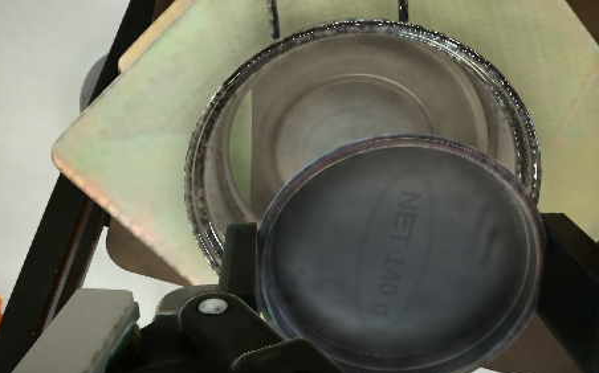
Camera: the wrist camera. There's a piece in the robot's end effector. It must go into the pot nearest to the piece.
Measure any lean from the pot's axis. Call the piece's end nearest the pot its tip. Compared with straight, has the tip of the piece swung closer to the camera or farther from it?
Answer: farther

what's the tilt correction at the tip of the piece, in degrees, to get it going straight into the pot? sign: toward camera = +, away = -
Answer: +4.1°

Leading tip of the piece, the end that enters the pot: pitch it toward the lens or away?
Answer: Toward the lens

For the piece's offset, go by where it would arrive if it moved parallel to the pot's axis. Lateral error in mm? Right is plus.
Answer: 6 mm

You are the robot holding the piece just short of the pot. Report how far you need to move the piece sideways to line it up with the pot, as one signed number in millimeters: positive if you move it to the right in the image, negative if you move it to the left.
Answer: -6 mm
